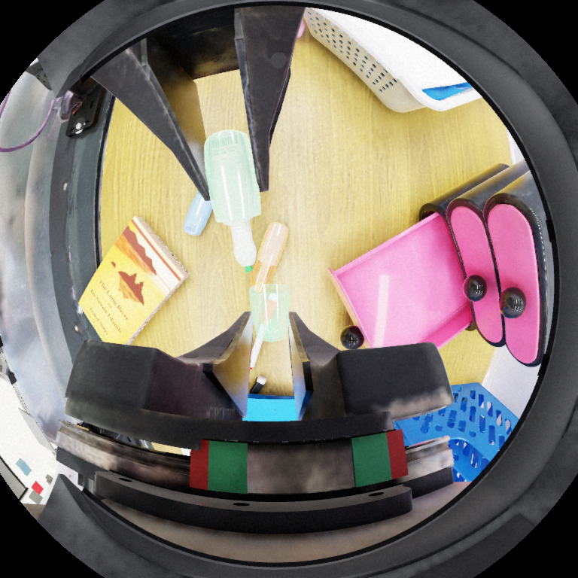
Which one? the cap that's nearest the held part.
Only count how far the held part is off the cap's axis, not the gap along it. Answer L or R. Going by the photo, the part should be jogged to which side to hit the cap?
R
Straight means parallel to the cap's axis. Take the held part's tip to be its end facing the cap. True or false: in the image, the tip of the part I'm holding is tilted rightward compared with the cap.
True
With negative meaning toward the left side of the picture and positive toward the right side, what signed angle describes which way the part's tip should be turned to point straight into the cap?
-7°
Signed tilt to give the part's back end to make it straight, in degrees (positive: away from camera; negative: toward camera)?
+3°
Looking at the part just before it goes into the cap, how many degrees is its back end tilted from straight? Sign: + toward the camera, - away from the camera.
+3°
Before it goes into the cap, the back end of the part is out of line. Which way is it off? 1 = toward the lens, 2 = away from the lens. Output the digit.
1
